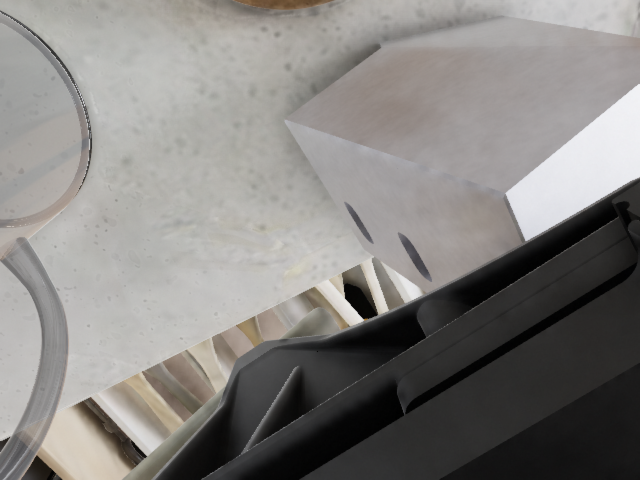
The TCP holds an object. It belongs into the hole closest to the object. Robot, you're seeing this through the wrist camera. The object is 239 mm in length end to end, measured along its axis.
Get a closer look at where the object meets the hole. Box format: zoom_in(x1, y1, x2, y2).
zoom_in(280, 230, 490, 440)
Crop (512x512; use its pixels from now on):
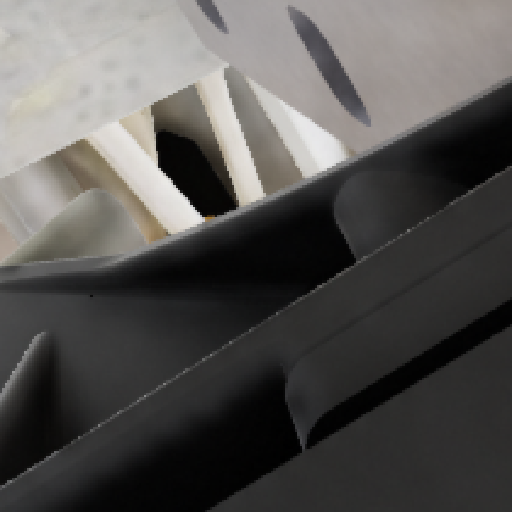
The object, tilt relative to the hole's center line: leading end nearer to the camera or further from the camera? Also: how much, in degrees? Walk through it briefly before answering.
If it were straight, the object would be seen about 86° from end-on
It's seen about 78° from end-on
Its tail end leans 86 - 78 = 8° nearer to the camera, so its leading end points further from the camera
So: 8° further
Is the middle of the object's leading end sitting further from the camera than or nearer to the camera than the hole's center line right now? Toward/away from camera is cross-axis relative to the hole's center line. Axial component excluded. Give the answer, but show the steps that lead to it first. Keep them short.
Leading end at (134, 228), hole at (329, 67)
Gap along the axis ≈ 35.4 mm
Pushed straight in, it lands at (341, 60)
Its miss has a component of 13.1 px nearer to the camera
Scale that way ≈ 1.89 px/mm
Offset = 13.1 / 1.89 = 6.9 mm
So: Nearer
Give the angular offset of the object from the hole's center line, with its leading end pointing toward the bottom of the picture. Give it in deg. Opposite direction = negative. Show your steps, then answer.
Leading end at (134, 228)
10 mm back along its center line: (76, 279)
If it were straight, that would be at (74, 277)
The difference has a component of 2.7 px toward the bottom of the picture
At about 7.89 px/mm, that's 2.7 / 7.89 = 0.3 mm
Its tail end leans asin(0.3 / 10) = 2° that way, so its leading end points toward the top of the picture
So: -2
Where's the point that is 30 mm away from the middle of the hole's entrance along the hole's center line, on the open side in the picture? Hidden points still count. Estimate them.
(162, 203)
